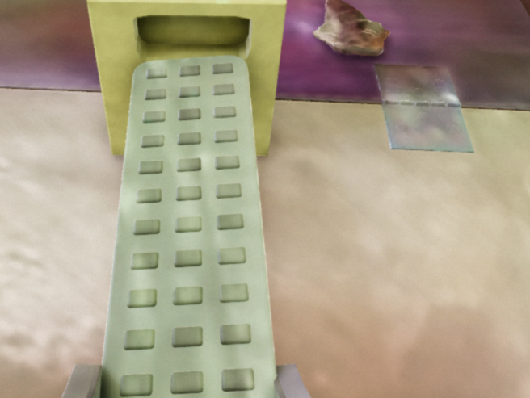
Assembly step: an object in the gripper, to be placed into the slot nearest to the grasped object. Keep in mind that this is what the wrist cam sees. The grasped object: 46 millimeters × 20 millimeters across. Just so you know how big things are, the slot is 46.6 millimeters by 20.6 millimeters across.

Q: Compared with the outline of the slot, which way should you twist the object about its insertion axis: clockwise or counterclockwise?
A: Twist it clockwise.
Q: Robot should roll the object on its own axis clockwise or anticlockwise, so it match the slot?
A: clockwise
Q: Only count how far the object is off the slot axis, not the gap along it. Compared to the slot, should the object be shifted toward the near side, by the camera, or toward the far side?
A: Toward the near side, 14.6 mm.
